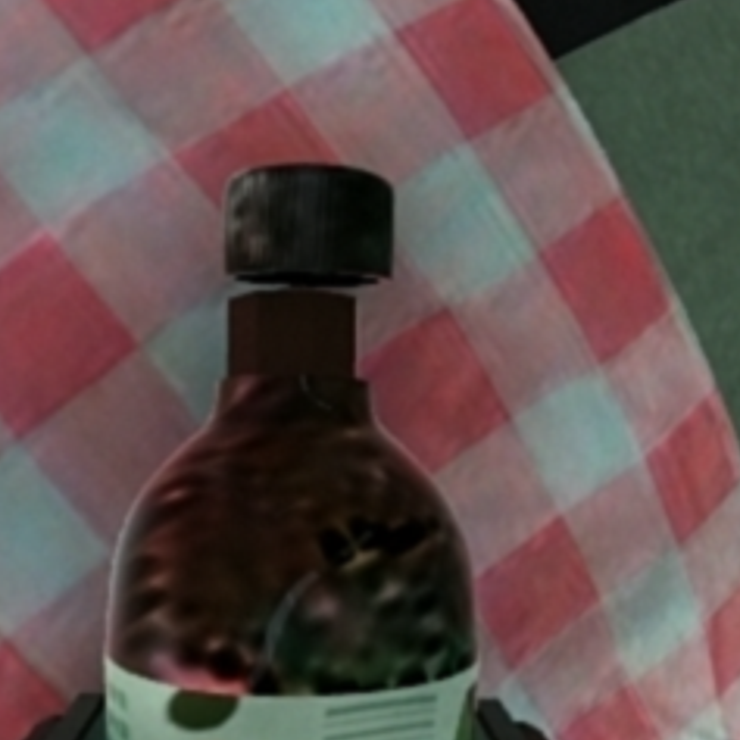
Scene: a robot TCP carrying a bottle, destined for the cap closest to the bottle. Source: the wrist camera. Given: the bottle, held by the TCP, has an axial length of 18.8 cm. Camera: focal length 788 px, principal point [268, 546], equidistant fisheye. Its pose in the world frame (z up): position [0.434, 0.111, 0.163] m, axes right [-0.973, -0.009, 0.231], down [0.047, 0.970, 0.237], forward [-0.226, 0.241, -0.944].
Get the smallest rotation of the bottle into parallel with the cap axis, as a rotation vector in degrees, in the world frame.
[-8, 0, 1]
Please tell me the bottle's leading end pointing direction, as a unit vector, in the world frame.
[-0.03, -0.99, -0.13]
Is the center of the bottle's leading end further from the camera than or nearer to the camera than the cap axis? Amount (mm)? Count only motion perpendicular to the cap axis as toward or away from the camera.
Unclear from this view: probably between 13.0 mm nearer and 10.0 mm further. I'd look again from closer, or from another side.
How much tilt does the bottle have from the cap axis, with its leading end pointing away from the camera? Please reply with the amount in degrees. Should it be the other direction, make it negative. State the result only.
8
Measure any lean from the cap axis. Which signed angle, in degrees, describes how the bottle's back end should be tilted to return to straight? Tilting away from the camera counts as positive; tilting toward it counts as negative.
+8°
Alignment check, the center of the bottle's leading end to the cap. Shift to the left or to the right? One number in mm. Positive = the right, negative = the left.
2.2
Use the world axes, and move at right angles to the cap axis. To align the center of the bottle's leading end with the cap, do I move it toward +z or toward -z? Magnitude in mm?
5.0 mm +z
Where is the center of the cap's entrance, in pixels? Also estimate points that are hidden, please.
[307, 279]
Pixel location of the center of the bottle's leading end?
[294, 302]
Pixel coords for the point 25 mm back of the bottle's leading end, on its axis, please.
[293, 445]
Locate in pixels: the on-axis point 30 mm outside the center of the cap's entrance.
[304, 455]
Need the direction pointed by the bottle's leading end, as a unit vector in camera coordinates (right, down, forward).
[0.01, -0.99, -0.10]
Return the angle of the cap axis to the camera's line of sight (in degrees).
84
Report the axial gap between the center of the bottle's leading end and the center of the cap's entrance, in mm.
3.6
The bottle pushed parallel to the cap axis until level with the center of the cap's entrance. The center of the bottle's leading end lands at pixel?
[294, 281]
